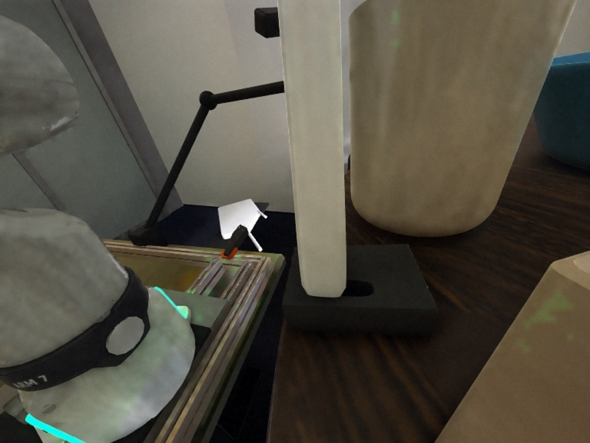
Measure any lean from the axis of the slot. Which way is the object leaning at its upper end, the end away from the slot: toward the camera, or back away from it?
Toward the camera
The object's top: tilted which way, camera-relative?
Toward the camera.
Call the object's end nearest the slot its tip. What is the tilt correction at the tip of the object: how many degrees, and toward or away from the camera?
3° toward the camera
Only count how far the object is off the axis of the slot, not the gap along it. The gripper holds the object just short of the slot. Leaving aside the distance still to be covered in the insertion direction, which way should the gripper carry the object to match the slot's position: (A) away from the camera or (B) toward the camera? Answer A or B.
A
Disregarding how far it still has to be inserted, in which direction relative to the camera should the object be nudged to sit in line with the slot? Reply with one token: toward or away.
away
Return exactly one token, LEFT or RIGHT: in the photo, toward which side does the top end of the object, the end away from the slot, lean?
RIGHT
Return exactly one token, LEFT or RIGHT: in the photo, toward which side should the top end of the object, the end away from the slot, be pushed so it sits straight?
LEFT
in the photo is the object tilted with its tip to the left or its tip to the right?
left
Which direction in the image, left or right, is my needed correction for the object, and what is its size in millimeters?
Right, 7.8 mm
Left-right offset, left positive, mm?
7.8 mm
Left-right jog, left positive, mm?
-7.8 mm
